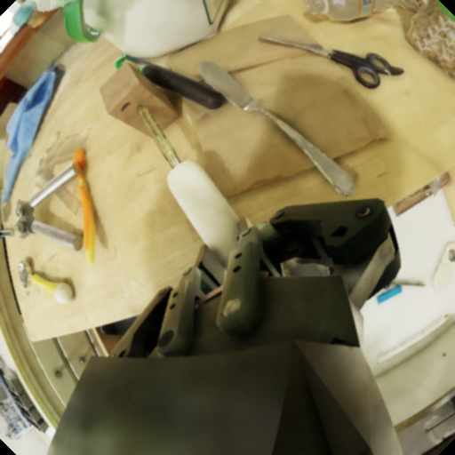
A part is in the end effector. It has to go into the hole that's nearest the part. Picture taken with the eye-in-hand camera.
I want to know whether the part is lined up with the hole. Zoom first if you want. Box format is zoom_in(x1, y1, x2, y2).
zoom_in(90, 60, 190, 160)
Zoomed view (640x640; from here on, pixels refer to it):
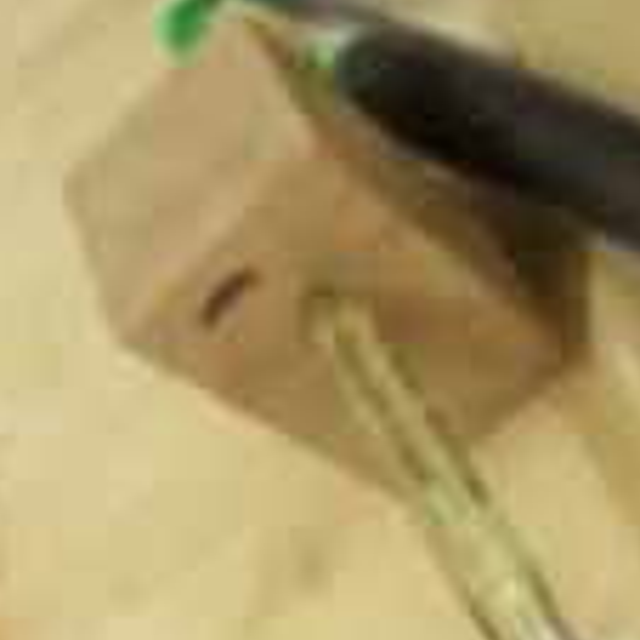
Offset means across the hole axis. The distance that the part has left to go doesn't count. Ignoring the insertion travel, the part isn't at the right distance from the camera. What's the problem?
It's too far from the camera.
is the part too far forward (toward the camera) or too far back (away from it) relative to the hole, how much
too far back, 2.5 mm
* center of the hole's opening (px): (225, 295)
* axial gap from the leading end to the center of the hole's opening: 3.5 mm
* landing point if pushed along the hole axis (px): (296, 272)
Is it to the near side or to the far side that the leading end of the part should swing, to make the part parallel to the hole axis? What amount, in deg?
far side, 11 degrees
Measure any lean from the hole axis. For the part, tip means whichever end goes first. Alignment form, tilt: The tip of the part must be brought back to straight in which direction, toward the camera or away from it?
The tip must be brought back 11° away from the camera.
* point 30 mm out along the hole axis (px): (290, 434)
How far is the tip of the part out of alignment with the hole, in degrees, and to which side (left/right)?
4 degrees, left
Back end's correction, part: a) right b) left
b
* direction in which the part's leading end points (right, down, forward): [-0.56, -0.83, -0.05]
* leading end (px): (303, 286)
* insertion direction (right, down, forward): [-0.51, -0.84, 0.15]
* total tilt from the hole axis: 12 degrees
